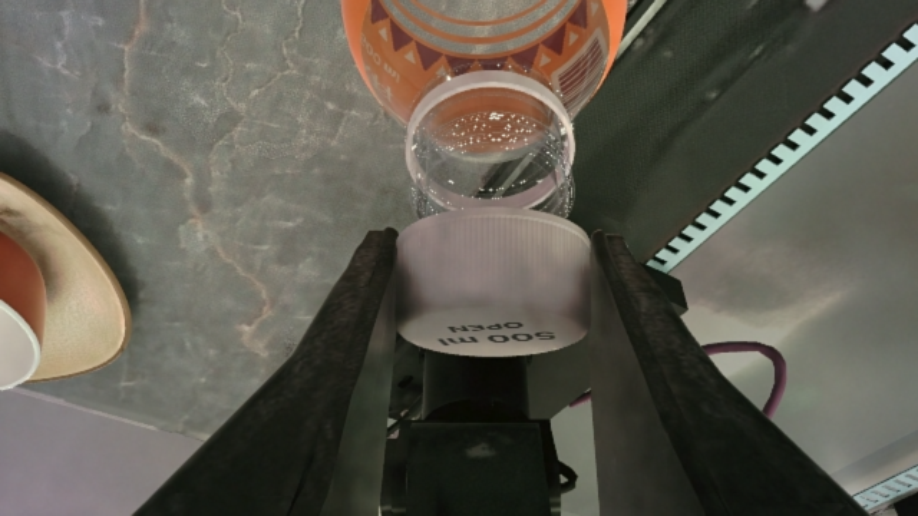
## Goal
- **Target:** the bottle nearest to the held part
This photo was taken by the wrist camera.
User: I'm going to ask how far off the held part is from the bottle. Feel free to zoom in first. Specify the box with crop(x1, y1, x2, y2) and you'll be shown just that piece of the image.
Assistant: crop(360, 30, 670, 340)
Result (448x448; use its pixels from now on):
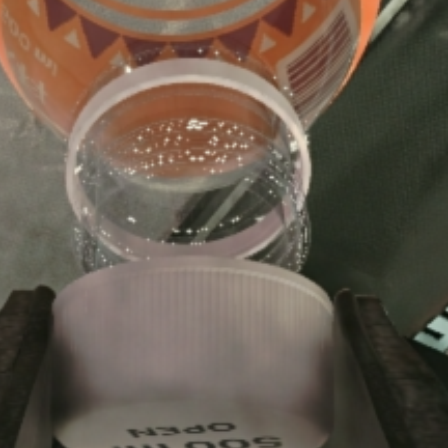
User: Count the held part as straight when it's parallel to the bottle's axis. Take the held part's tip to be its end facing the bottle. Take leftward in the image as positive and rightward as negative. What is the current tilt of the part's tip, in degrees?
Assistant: -2°
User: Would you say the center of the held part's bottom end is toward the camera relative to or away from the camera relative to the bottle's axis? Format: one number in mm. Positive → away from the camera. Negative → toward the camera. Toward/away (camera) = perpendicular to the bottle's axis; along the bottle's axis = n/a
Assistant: +2
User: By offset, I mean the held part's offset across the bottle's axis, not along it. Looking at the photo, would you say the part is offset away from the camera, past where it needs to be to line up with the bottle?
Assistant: Yes
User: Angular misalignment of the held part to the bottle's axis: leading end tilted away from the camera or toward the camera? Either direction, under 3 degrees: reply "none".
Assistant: Toward
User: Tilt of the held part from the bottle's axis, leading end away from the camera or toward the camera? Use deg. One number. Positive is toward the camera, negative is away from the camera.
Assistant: +22
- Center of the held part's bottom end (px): (191,315)
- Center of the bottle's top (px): (188,253)
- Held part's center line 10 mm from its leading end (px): (191,403)
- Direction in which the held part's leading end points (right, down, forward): [0.01, -0.93, 0.37]
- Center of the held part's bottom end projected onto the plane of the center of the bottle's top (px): (189,264)
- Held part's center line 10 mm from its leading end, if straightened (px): (194,385)
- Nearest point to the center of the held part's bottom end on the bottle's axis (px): (190,304)
